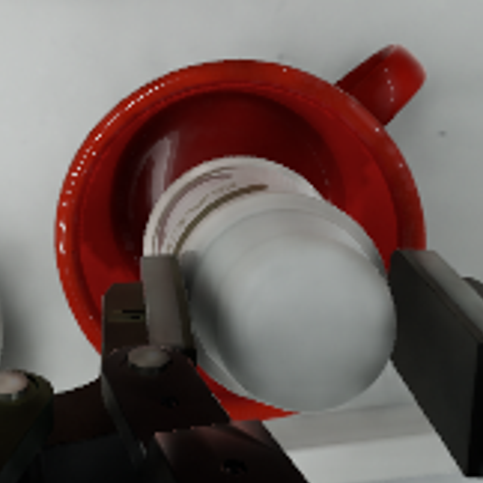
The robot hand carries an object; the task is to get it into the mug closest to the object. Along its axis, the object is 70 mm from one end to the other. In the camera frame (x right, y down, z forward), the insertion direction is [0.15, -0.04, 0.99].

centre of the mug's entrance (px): (234, 244)
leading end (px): (240, 252)
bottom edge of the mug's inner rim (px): (233, 407)
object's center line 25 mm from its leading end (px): (259, 273)
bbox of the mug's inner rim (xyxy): [71, 79, 406, 406]
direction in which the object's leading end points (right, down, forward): [0.05, -0.04, 1.00]
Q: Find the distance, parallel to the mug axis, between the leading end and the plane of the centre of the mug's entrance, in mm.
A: Unclear from nearly end-on: about 0 to 18 mm. A look from the side would help.
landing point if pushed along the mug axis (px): (237, 243)
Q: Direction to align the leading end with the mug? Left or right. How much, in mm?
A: 0.6 mm left
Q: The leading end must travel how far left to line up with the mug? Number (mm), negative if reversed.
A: 0.6
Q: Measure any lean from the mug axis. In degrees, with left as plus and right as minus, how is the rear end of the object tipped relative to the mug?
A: -6°
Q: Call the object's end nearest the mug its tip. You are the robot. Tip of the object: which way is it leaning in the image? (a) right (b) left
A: b
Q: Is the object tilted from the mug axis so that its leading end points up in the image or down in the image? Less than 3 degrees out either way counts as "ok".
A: ok
